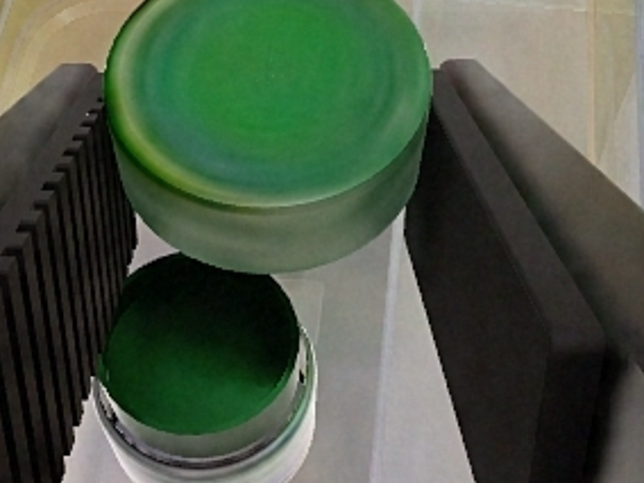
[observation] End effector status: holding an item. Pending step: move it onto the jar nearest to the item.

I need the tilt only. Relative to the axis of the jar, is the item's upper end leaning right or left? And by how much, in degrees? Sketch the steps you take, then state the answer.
Bottom at (269, 145)
10 mm back along its center line: (267, 82)
If it were straight, that would be at (266, 83)
The difference has a component of 0.6 px right
At about 9.82 px/mm, that's 0.6 / 9.82 = 0.1 mm
Its upper end leans asin(0.1 / 10) = 1° that way, so its bottom points left
Final answer: 1° right
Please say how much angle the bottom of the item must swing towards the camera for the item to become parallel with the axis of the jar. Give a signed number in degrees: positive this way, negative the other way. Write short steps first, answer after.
Bottom at (269, 145)
10 mm back along its center line: (267, 82)
If it were straight, that would be at (266, 83)
The difference has a component of 1.1 px farther from the camera
At about 7.73 px/mm, that's 1.1 / 7.73 = 0.1 mm
Its upper end leans asin(0.1 / 10) = 1° that way, so its bottom points closer to the camera
Final answer: -1
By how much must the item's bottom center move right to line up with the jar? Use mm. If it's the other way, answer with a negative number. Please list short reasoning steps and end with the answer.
Bottom at (269, 145), jar at (196, 338)
Gap along the axis ≈ 29.4 mm
Pushed straight on, it lands at (275, 278)
Its miss has a component of 85.6 px right
Scale that way ≈ 7.3 px/mm
Offset = 85.6 / 7.3 = 11.7 mm
Final answer: -11.7
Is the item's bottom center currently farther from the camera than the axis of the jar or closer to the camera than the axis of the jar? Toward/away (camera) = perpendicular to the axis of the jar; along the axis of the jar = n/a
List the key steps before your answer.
Bottom at (269, 145), jar at (196, 338)
Gap along the axis ≈ 29.4 mm
Pushed straight on, it lands at (275, 278)
Its miss has a component of 49.9 px farther from the camera
Scale that way ≈ 6.43 px/mm
Offset = 49.9 / 6.43 = 7.8 mm
Final answer: Farther
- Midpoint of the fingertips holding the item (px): (269, 159)
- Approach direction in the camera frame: [0.02, 0.42, 0.91]
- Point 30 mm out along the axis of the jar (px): (169, 213)
